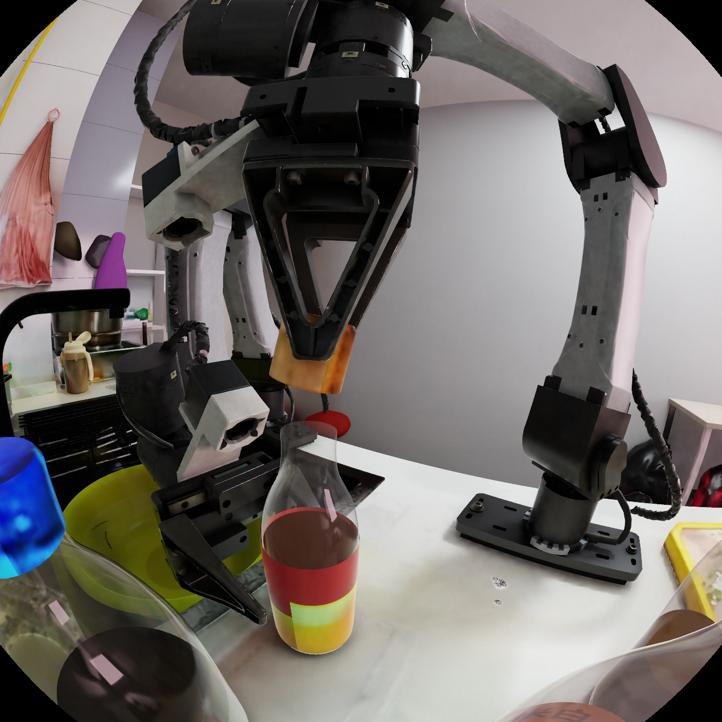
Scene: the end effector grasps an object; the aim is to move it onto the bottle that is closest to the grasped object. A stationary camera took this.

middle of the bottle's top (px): (308, 430)
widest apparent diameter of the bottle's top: 57 px
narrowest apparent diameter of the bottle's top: 21 px
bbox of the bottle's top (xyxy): [280, 420, 337, 442]
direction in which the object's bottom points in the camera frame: [-0.27, 0.96, 0.07]
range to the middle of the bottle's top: 14.6 cm
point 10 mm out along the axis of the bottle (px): (308, 410)
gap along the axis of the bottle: 23.2 mm
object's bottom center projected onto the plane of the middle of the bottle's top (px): (304, 432)
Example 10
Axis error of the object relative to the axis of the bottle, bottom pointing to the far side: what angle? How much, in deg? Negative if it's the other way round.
-3
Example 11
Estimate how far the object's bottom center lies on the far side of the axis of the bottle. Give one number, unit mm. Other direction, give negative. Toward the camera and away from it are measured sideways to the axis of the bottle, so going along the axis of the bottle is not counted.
-1.7
